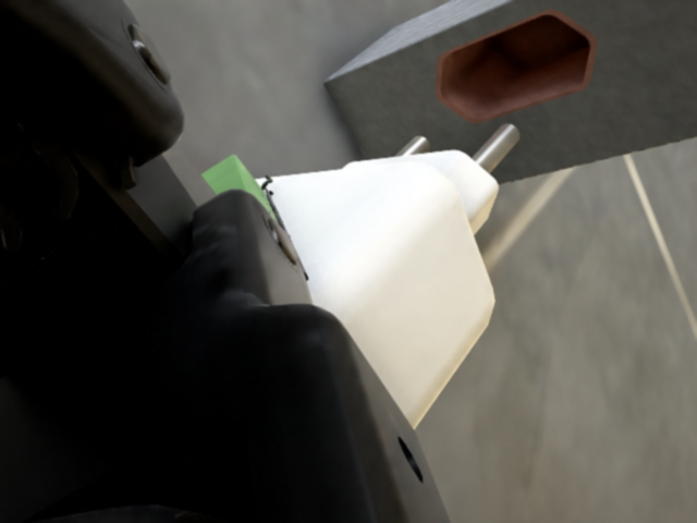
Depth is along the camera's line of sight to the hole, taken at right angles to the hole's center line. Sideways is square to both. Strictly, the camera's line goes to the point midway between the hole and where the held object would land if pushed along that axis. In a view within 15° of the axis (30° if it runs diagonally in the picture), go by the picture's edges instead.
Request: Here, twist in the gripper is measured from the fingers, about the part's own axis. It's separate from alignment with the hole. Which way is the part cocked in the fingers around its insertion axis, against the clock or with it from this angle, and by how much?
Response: With the clock, 8°

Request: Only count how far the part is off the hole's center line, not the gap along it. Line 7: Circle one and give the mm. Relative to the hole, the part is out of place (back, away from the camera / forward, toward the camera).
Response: Back, away from the camera, 2 mm

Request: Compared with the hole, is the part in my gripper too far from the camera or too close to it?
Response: It's too far from the camera.

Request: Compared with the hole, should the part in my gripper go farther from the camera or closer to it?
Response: It should go closer to the camera.

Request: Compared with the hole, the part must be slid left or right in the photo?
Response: Left

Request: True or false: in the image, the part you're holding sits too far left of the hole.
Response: False

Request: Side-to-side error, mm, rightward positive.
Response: 3 mm
